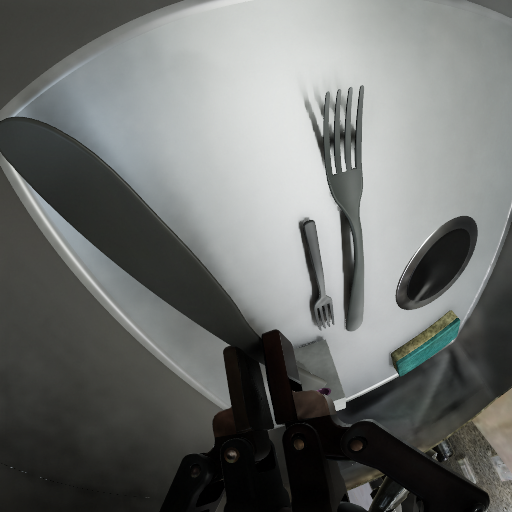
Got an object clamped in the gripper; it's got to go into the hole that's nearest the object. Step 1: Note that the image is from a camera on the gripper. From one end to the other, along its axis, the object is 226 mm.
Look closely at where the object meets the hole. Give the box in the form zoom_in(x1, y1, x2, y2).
zoom_in(270, 330, 370, 430)
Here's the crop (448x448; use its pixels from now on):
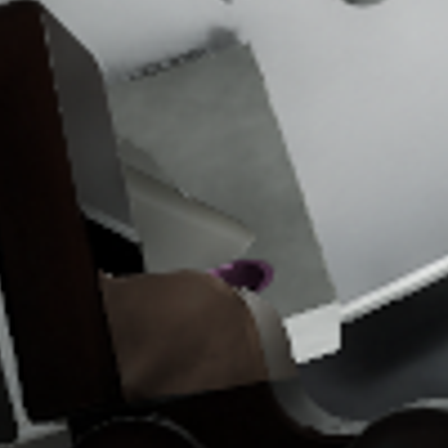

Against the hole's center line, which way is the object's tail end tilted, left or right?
left

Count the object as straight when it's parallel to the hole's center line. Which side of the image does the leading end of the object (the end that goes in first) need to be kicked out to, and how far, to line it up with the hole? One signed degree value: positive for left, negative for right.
10°

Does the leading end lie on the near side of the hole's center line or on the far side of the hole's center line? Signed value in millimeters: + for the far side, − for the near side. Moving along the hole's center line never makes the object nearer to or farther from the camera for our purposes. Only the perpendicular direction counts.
4.8

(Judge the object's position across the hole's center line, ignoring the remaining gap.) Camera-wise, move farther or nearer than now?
Nearer

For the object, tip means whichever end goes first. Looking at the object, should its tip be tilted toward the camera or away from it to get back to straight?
toward

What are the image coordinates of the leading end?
[213, 259]

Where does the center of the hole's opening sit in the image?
[203, 289]

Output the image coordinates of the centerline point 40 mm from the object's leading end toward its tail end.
[151, 218]

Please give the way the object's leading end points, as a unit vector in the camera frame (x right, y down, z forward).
[0.43, 0.59, 0.69]

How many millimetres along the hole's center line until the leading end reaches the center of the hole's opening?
Can't tell exactly from this far: roughly 0 to 10 mm. A closer look would help.

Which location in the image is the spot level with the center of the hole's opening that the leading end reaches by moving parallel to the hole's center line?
[213, 260]

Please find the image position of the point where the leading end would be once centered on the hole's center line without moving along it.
[203, 289]
